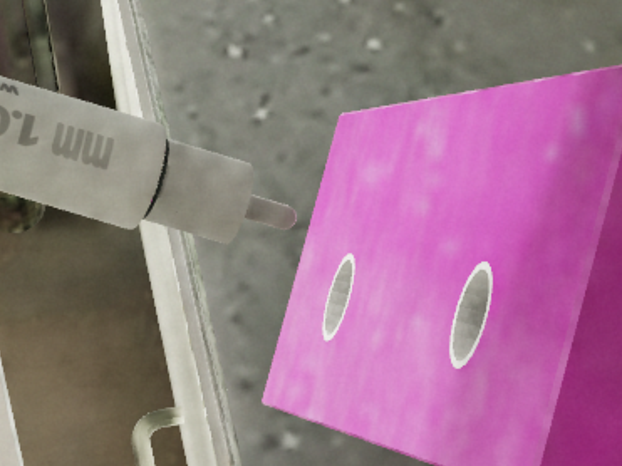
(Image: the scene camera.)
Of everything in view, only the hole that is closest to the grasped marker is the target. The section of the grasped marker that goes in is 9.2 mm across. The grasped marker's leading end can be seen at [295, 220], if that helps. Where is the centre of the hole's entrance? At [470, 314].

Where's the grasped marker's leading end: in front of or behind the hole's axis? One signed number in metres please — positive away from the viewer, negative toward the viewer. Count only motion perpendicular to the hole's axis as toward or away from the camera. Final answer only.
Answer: -0.0083

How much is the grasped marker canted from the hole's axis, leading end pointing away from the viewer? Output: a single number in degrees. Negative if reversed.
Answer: 4.4

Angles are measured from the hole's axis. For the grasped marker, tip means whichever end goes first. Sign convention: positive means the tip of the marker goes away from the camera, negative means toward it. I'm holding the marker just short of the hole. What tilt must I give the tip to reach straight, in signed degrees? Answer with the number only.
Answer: -4.4
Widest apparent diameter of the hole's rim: 95 px
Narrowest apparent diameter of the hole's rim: 27 px
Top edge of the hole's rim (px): [483, 268]
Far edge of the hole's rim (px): [457, 310]
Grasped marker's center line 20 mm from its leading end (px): [127, 170]
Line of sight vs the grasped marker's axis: 73.5°
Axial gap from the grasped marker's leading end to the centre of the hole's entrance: 0.0248 m
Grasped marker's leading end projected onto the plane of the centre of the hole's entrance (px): [502, 280]
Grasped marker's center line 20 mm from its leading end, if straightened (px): [124, 171]
